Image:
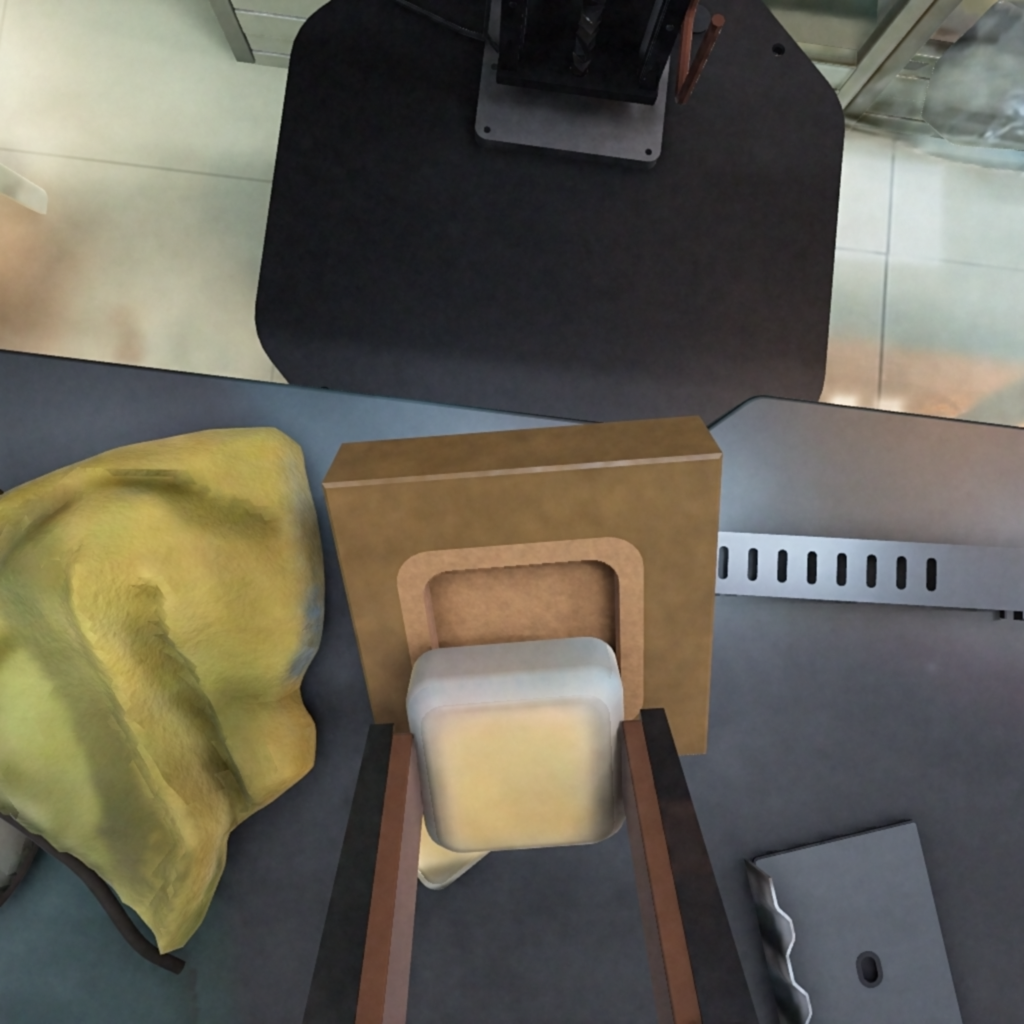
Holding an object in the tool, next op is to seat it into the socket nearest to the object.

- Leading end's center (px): [519, 724]
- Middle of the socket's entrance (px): [525, 645]
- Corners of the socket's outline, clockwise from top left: [419, 572], [619, 557], [621, 711], [443, 722]
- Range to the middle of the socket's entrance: 15.0 cm
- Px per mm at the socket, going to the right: 5.1
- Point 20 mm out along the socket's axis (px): [528, 717]
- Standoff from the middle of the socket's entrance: 21.8 mm
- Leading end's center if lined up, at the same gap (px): [528, 724]
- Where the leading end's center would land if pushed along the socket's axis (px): [517, 645]
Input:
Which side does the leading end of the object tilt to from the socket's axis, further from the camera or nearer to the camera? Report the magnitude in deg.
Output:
Further, 7°
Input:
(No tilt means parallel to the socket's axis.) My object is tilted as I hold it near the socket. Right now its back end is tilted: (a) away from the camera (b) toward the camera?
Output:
b
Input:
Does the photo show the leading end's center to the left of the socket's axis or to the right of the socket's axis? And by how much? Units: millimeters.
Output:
Left, 1.6 mm
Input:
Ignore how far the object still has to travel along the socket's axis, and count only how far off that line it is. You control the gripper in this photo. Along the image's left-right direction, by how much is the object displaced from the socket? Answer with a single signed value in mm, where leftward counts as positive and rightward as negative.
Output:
+1.6 mm
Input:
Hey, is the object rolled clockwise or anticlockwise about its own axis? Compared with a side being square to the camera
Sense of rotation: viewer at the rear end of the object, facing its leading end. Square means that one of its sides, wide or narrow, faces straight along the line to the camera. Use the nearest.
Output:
Anticlockwise
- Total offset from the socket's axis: 1.6 mm
